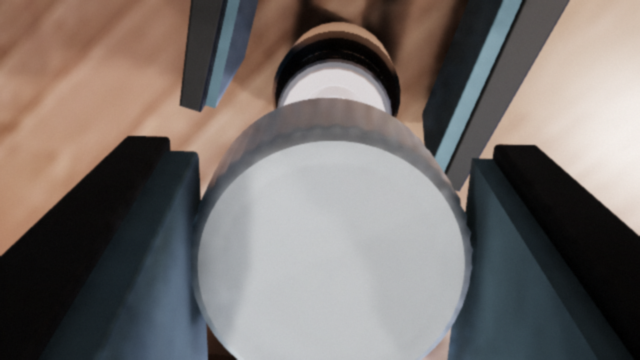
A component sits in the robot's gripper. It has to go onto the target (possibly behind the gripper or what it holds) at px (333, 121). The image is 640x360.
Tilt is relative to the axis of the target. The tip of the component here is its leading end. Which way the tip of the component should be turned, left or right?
It should be turned to the right.
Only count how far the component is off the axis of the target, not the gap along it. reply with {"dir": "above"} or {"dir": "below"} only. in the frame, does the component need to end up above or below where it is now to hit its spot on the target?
{"dir": "above"}
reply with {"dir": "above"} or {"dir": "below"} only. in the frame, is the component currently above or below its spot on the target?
{"dir": "below"}
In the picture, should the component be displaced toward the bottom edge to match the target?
No
